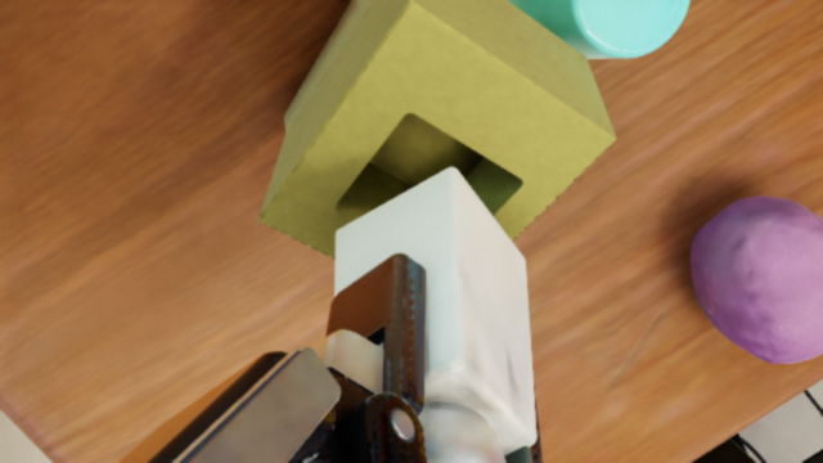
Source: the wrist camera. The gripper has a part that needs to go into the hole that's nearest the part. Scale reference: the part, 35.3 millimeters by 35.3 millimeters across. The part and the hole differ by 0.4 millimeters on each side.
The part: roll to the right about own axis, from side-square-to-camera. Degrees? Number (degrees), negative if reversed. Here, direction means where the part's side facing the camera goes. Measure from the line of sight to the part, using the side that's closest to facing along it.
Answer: -32
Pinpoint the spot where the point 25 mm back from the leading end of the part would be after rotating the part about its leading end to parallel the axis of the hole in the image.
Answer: [430, 317]
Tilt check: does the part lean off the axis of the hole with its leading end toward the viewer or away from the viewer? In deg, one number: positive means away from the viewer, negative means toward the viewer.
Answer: 2
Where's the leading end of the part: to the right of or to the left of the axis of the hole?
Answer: Right
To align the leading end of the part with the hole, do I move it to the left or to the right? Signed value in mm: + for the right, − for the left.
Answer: -1
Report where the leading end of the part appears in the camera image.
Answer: [431, 244]
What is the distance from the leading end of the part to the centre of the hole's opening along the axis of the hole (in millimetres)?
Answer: 13
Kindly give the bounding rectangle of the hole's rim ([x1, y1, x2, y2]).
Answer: [332, 110, 526, 267]
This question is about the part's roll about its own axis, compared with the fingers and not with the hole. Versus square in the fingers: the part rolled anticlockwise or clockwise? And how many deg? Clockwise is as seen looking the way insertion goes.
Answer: 9 deg clockwise
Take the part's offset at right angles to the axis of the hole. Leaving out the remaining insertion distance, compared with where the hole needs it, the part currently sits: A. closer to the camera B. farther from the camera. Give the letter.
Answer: B
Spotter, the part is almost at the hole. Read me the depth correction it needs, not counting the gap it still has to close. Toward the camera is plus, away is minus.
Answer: +6 mm
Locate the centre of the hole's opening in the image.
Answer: [427, 195]
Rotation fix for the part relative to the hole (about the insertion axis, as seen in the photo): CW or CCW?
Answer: CCW
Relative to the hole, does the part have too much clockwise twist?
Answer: Yes.
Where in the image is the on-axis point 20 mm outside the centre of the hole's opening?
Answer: [426, 245]
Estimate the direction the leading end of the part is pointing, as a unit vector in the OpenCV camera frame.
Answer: [0.01, -0.61, 0.79]
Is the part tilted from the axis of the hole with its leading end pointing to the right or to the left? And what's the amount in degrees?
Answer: 1 deg left
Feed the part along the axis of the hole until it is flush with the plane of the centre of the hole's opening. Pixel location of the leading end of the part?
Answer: [432, 213]
